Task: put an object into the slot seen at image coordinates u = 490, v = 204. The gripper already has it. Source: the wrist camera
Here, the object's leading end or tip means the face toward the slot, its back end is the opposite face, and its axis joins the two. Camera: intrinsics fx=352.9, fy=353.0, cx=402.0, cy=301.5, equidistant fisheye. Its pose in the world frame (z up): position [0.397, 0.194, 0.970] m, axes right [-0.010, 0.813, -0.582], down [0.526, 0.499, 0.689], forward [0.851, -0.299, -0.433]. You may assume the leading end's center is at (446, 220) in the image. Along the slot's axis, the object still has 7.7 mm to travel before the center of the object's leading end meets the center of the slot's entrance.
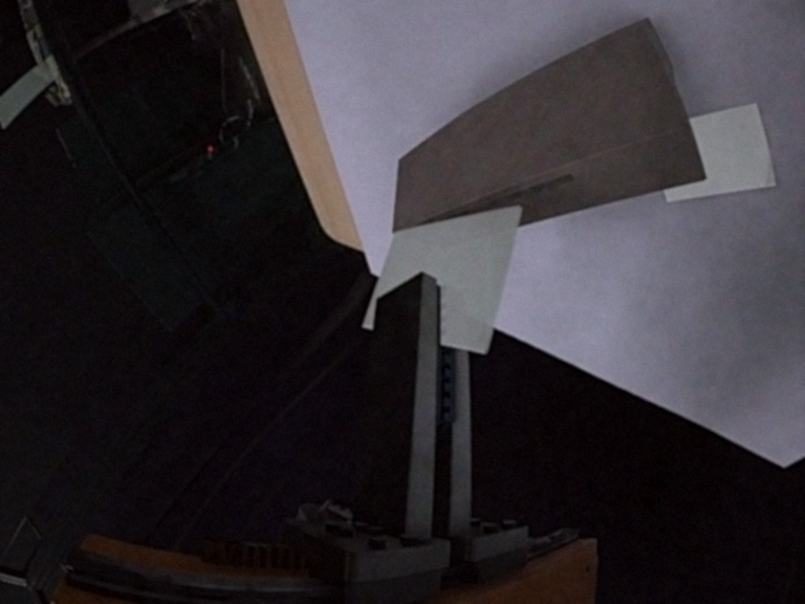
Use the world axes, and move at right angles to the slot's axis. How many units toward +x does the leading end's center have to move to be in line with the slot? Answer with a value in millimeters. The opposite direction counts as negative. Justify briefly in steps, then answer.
Move to the right ≈ 14.9 mm, along [-0.14, 0.88, -0.46]
Move away from the viewer ≈ 2.9 mm, along [0.91, -0.07, -0.41]
x: 14.9 × -0.14 + 2.9 × 0.91 = 0.6 mm
Answer: 0.6
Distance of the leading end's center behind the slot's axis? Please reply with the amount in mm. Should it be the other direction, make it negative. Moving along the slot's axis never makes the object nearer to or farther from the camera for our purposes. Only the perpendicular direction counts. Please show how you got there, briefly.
Leading end at (446, 220), slot at (490, 204)
Gap along the axis ≈ 7.7 mm
Pushed straight in, it lands at (447, 200)
Its miss has a component of 3.6 px toward the viewer
Scale that way ≈ 1.23 px/mm
Offset = 3.6 / 1.23 = 2.9 mm
Answer: -2.9
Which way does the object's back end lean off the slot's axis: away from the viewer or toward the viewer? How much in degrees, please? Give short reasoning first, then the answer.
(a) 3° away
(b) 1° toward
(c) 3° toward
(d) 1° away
Leading end at (446, 220)
10 mm back along its center line: (439, 247)
If it were straight, that would be at (445, 249)
The difference has a component of 0.6 px toward the viewer
At about 0.96 px/mm, that's 0.6 / 0.96 = 0.6 mm
Its back end leans asin(0.6 / 10) = 3° that way, so its leading end points away from the viewer
Answer: c
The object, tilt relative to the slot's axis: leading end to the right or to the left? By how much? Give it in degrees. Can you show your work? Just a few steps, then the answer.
Leading end at (446, 220)
10 mm back along its center line: (439, 247)
If it were straight, that would be at (445, 249)
The difference has a component of 6.6 px to the left
At about 3.08 px/mm, that's 6.6 / 3.08 = 2.1 mm
Its back end leans asin(2.1 / 10) = 12° that way, so its leading end points to the right
Answer: Right, 12°
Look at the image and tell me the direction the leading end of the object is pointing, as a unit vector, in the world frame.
[-0.36, -0.28, -0.89]
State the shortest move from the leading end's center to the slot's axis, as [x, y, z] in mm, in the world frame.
[0.6, 12.8, -8.1]
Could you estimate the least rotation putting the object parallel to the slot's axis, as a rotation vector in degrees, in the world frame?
[-12, 4, 4]
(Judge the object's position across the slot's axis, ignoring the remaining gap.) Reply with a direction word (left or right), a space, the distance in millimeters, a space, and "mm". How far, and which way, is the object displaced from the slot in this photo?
left 14.9 mm
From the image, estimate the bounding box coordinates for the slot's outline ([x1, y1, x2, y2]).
[427, 173, 576, 228]
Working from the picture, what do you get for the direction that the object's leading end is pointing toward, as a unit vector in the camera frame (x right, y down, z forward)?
[0.29, -0.94, 0.16]
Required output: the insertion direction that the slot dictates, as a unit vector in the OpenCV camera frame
[0.07, -0.99, 0.15]
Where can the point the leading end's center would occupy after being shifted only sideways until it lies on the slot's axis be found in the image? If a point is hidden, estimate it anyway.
(491, 225)
